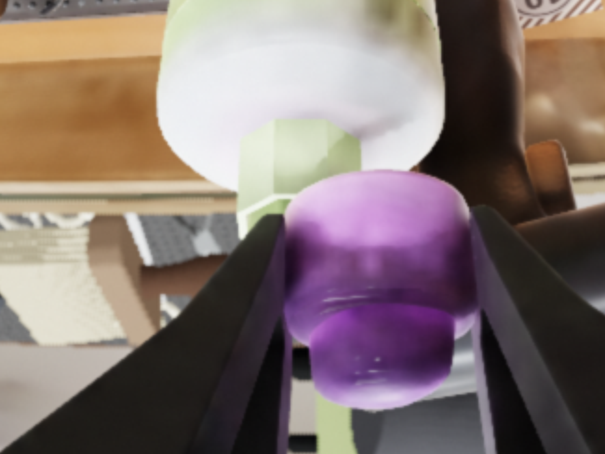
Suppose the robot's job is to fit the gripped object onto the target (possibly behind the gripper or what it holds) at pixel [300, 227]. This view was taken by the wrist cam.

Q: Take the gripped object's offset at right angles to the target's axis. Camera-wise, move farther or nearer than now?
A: Farther

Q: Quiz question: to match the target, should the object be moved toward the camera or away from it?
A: Away from it

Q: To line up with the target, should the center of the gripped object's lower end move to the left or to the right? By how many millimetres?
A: 11.9 mm left

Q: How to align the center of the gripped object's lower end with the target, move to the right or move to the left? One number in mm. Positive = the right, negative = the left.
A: -11.9

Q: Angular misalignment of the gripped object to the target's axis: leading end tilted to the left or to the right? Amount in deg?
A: 0°
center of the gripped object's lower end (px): [376, 215]
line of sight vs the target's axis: 61°
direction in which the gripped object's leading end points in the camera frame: [-0.04, -0.76, 0.65]
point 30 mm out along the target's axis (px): [301, 398]
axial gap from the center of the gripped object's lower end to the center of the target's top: 6.4 mm
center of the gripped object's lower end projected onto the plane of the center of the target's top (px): [373, 178]
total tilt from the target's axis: 1°
